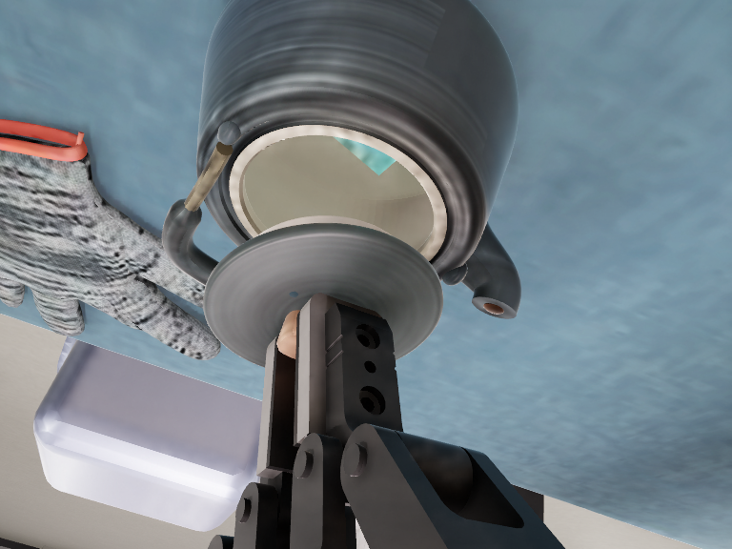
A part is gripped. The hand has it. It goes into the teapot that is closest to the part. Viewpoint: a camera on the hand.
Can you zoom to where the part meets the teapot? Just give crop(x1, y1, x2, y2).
crop(180, 20, 560, 400)
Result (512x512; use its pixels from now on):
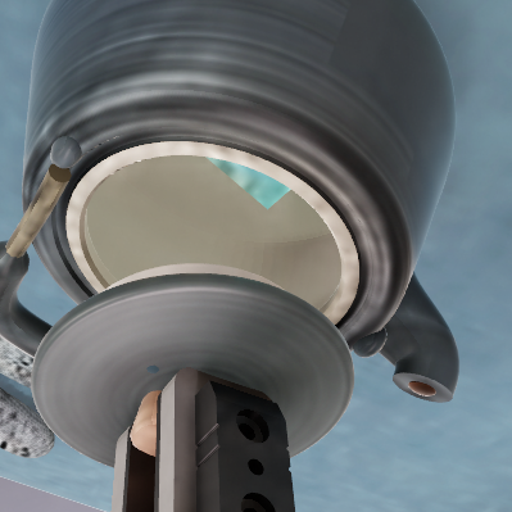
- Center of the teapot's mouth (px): (210, 263)
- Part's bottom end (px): (194, 348)
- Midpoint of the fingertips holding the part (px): (196, 445)
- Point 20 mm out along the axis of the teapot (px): (186, 341)
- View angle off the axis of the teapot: 49 degrees
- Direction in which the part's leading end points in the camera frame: [-0.06, -0.76, 0.65]
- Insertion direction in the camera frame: [0.19, -0.78, 0.60]
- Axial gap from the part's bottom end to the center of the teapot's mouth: 12.8 mm
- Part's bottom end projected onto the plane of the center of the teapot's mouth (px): (208, 300)

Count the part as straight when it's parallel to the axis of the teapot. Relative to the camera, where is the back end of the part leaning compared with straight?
Toward the camera

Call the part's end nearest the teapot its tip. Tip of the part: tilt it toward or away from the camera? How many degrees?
Toward, 6°

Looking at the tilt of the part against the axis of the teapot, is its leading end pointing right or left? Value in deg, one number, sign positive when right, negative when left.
-13

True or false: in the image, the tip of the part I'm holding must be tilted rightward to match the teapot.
True

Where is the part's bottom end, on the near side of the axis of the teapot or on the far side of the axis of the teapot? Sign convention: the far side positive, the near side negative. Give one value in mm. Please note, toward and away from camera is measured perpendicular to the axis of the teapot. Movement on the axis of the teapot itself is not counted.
11.4

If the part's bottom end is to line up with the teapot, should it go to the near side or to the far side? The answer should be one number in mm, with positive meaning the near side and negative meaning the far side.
11.4
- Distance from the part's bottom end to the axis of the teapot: 11.5 mm
